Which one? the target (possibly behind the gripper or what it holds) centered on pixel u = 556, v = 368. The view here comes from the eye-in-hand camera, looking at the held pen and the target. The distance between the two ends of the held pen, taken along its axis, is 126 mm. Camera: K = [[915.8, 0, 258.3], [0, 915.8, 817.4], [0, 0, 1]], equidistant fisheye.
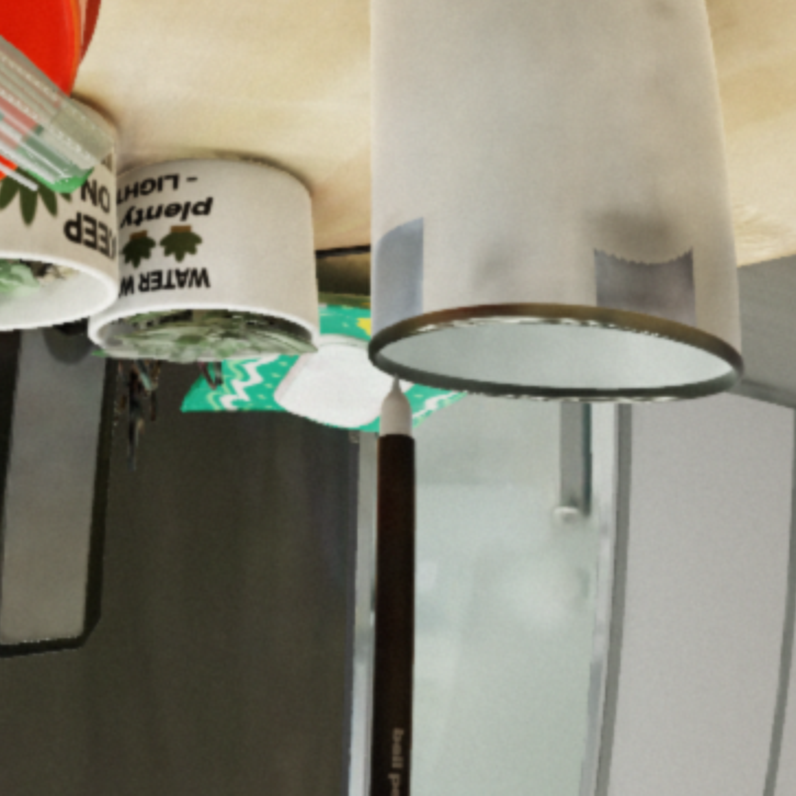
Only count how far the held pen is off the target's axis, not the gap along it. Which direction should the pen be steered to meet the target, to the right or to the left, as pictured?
It should be steered to the right.

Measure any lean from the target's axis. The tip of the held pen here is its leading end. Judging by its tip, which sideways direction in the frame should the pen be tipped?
Right

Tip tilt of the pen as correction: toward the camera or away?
As correction, the tip should be tilted 16.5° toward the camera.

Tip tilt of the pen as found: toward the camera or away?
As found, the tip is tilted 16.5° away from the camera.

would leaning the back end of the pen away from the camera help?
yes
